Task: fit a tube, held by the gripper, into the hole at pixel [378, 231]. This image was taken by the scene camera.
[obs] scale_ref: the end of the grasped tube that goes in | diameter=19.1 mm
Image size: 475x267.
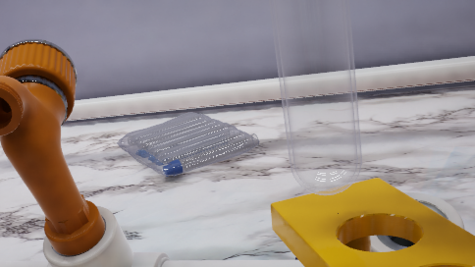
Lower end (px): x=328, y=192
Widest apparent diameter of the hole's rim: 85 px
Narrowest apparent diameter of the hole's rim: 37 px
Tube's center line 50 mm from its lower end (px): x=309, y=13
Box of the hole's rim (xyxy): [337, 213, 422, 251]
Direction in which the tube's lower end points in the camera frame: [0.19, 0.92, 0.36]
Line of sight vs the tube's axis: 65 deg
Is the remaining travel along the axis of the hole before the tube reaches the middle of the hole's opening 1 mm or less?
No
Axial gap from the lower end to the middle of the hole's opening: 10 mm
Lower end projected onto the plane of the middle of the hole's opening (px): x=331, y=222
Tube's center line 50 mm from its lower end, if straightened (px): x=312, y=12
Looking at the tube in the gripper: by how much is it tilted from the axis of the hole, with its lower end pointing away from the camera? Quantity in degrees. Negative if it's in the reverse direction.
1
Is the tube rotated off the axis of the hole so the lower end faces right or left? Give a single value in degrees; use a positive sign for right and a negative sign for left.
1
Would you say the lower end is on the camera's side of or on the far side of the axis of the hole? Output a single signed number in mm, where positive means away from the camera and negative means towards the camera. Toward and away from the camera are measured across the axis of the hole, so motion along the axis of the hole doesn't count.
7
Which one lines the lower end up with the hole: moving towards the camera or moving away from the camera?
Towards
